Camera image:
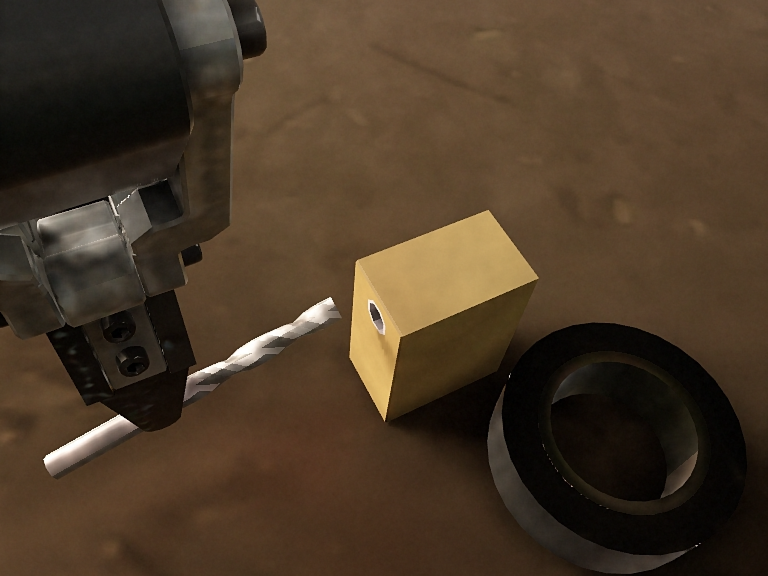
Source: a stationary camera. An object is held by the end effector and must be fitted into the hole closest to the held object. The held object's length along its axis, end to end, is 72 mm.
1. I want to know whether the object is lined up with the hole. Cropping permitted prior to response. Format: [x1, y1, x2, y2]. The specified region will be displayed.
[180, 150, 430, 400]
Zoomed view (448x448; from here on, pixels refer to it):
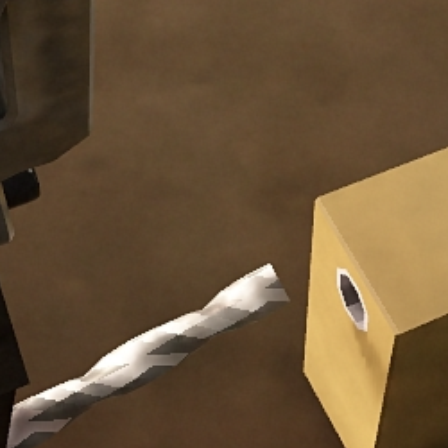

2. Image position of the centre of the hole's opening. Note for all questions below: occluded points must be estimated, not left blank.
(351,299)

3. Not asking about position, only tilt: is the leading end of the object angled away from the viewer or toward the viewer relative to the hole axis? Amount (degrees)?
toward, 11 degrees

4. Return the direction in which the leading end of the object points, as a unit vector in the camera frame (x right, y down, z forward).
[0.87, -0.49, 0.12]

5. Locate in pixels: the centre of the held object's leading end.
(279,282)

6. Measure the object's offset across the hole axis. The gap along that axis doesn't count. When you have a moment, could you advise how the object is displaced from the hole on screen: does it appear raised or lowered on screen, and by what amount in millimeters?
Raised, 5.5 mm

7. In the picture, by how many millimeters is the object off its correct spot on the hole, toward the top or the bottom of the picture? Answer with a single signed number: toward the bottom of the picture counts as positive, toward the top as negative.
-5.5 mm

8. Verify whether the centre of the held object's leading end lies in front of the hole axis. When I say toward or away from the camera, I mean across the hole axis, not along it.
no

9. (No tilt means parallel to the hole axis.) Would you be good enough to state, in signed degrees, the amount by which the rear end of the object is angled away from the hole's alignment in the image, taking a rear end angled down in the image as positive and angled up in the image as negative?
+7°

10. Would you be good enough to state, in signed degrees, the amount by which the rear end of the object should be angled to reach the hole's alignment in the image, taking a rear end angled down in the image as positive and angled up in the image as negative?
-7°

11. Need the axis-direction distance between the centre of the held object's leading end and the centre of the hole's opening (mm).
6.9 mm

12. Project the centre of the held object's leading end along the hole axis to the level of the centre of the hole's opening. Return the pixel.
(327,263)

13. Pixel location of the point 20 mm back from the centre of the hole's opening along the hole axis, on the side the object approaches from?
(207,359)
